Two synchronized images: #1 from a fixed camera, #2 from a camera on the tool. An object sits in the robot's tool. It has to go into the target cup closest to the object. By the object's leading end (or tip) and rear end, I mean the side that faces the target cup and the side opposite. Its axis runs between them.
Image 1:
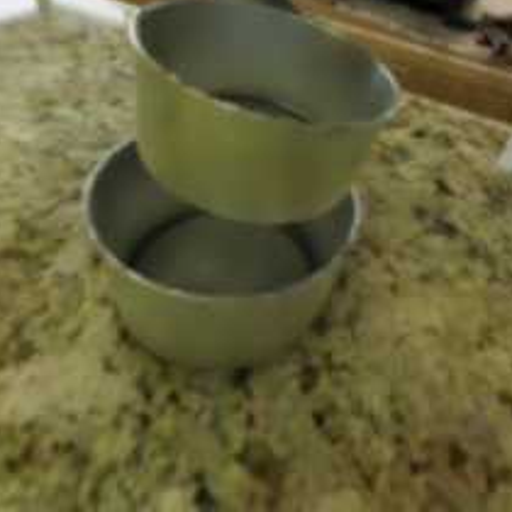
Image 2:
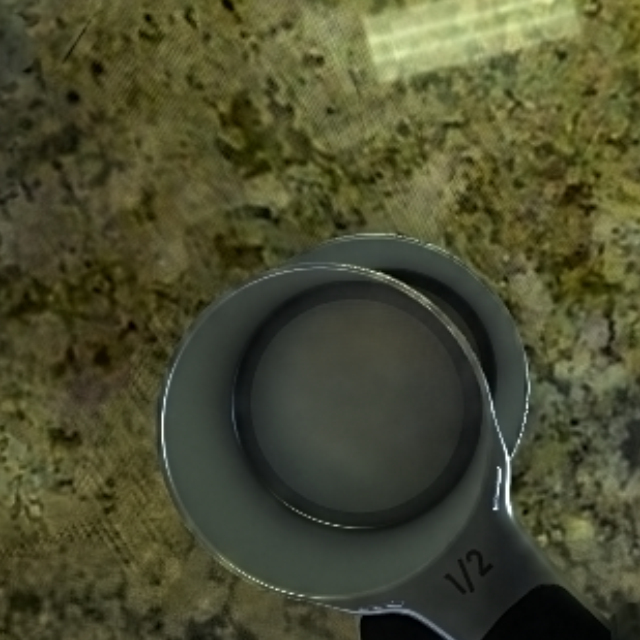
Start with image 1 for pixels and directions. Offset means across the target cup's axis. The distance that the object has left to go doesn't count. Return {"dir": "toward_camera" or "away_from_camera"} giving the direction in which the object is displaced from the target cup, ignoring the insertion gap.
{"dir": "away_from_camera"}
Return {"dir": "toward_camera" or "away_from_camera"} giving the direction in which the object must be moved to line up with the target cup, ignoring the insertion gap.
{"dir": "toward_camera"}
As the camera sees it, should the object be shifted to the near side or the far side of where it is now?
the near side
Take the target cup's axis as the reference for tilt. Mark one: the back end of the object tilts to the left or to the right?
right
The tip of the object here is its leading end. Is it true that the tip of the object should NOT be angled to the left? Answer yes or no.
yes
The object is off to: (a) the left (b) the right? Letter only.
b
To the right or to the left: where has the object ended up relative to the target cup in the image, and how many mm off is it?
To the right, 5 mm
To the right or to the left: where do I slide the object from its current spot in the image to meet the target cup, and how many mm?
To the left, 5 mm
